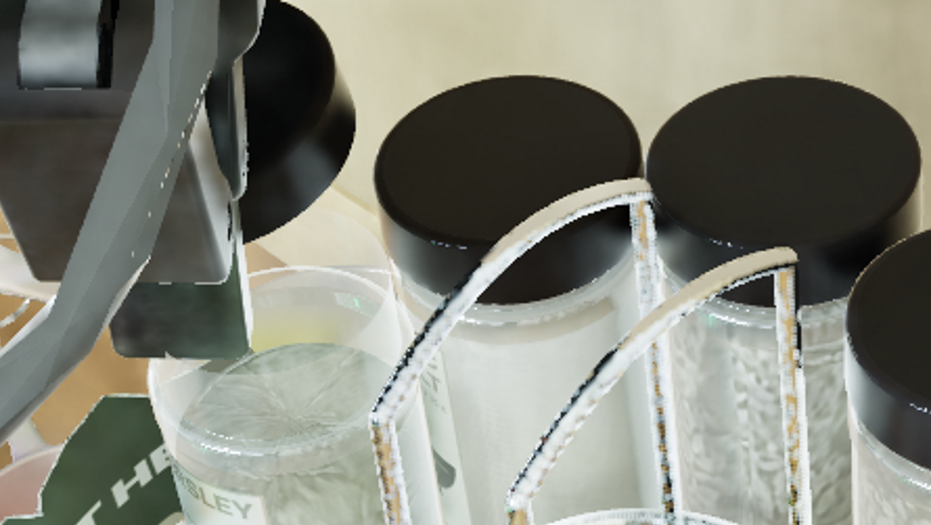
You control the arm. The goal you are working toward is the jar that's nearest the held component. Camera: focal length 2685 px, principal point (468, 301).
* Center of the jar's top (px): (279, 352)
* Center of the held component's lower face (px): (219, 148)
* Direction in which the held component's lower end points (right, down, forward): [0.24, 0.63, 0.74]
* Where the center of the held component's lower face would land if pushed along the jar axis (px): (254, 303)
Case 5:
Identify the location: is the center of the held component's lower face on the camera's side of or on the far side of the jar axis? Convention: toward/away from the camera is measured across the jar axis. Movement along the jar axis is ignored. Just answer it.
Far side
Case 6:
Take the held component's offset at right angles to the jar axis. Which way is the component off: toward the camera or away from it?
Away from the camera, 13.2 mm.
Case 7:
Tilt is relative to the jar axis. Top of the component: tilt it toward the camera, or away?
Away
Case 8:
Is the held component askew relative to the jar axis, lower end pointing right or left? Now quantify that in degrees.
Right, 8°
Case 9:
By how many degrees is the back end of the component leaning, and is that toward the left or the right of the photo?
8°, toward the left.
